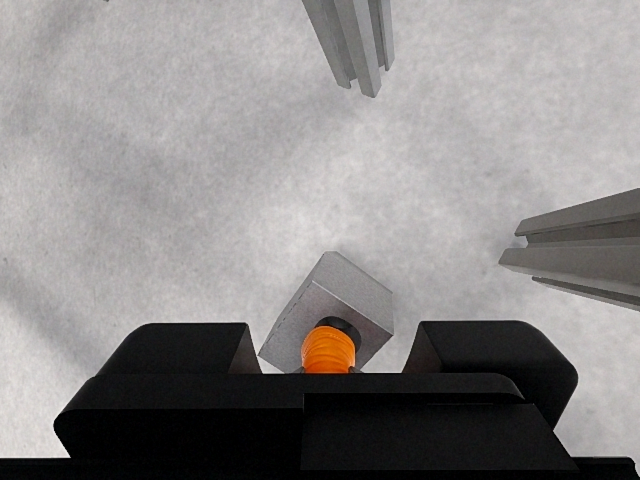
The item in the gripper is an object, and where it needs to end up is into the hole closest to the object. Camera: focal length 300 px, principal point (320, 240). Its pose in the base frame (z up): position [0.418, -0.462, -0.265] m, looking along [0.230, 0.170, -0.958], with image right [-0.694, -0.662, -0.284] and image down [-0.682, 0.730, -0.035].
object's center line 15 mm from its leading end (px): (326, 365)
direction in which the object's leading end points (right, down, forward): [0.03, -0.24, 0.97]
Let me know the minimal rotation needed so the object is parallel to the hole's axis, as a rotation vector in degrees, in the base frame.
[-10, 3, -4]
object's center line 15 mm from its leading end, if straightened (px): (322, 368)
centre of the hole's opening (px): (334, 338)
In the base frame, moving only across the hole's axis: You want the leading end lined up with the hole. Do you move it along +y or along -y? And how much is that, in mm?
+y, 1.3 mm
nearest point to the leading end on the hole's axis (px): (331, 355)
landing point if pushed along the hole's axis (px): (330, 333)
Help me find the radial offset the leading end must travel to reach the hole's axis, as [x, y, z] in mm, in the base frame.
[-4.1, 1.3, -1.7]
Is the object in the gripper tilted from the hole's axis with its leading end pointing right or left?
left
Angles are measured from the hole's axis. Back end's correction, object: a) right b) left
b
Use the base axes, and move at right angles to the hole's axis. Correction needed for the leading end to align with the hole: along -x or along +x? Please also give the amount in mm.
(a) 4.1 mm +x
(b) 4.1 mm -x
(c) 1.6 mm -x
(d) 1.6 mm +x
b
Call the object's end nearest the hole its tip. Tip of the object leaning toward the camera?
No
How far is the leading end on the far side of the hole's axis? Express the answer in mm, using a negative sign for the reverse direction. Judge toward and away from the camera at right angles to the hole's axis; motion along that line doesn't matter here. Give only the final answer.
-3.4
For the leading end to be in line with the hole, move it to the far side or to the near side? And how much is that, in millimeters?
far side, 3.4 mm
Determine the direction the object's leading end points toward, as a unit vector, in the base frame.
[0.37, -0.03, -0.93]
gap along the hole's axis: 14.9 mm
